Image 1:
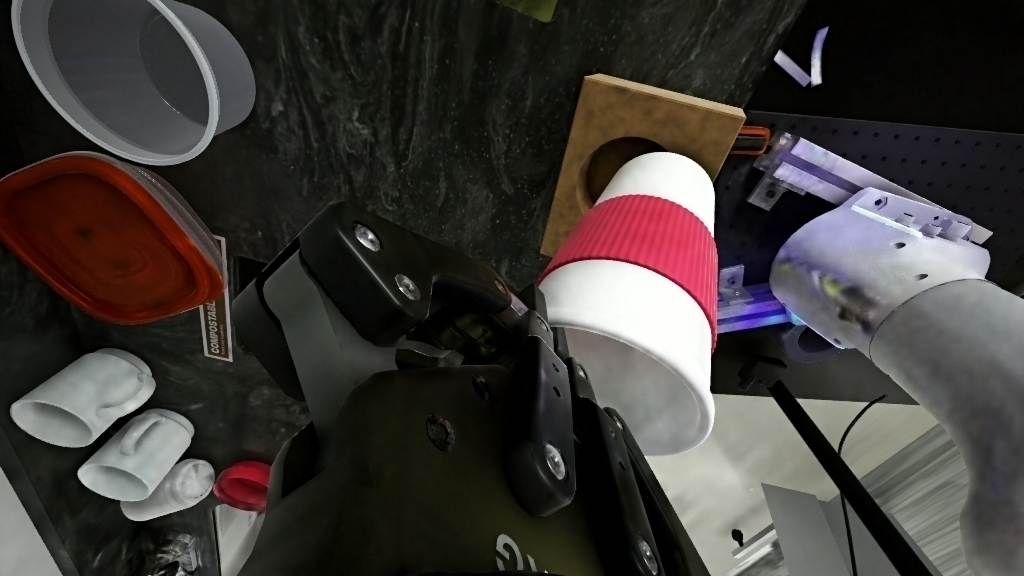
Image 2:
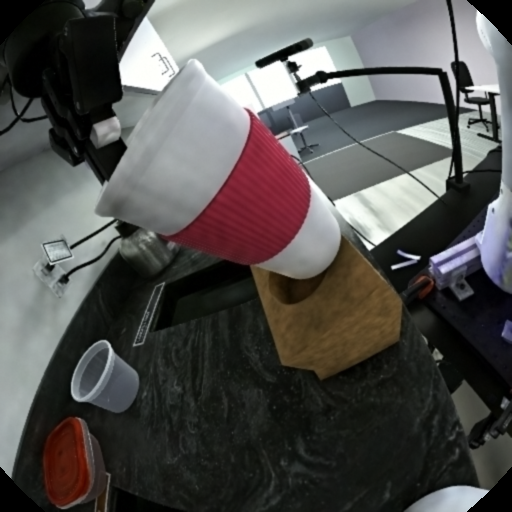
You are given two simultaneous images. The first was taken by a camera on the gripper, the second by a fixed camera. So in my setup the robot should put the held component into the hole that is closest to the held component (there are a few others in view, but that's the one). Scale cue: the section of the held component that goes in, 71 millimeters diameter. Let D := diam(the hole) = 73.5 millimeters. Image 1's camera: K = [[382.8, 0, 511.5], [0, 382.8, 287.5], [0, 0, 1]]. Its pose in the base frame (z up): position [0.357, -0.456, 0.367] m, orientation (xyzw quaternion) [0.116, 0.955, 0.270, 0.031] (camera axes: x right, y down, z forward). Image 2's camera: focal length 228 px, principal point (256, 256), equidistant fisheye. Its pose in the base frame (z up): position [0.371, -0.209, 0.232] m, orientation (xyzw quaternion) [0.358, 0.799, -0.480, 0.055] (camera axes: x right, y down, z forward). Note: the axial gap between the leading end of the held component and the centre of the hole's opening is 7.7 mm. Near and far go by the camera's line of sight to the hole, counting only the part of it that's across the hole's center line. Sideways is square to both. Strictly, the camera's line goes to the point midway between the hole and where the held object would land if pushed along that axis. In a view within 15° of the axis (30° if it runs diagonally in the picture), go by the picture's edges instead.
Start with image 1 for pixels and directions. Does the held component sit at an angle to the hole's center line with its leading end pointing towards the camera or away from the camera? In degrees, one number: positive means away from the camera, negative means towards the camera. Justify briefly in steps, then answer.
If it were straight, the held component would be seen about 18° from end-on
It's seen about 31° from end-on
Its back end leans 31 - 18 = 13° away from the camera, so its leading end points towards the camera
Answer: -13
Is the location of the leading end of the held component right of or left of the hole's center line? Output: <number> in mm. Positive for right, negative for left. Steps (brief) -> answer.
Leading end at (658, 198), hole at (626, 191)
Gap along the axis ≈ 7.7 mm
Pushed straight in, it lands at (659, 195)
Its miss has a component of 31.8 px right
Scale that way ≈ 1.45 px/mm
Offset = 31.8 / 1.45 = 21.9 mm
Answer: 21.9
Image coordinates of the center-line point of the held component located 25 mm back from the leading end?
(651, 219)
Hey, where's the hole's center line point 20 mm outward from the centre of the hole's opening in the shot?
(621, 199)
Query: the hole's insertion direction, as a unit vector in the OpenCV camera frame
[0.41, -0.48, 0.78]
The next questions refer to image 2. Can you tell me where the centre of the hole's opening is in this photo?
(296, 266)
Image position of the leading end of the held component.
(306, 242)
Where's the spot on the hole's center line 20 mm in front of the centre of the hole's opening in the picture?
(281, 256)
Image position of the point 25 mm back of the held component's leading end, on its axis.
(291, 231)
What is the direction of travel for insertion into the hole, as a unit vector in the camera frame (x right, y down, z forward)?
[0.74, 0.44, 0.51]
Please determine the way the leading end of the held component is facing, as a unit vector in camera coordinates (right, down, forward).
[0.65, 0.31, 0.69]
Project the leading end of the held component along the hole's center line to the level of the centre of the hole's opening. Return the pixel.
(311, 246)
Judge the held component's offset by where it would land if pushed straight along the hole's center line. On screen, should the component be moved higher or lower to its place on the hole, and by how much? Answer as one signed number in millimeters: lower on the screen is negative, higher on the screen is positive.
-22.7 mm
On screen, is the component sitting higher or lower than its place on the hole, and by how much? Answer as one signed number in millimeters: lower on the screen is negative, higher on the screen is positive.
+22.7 mm
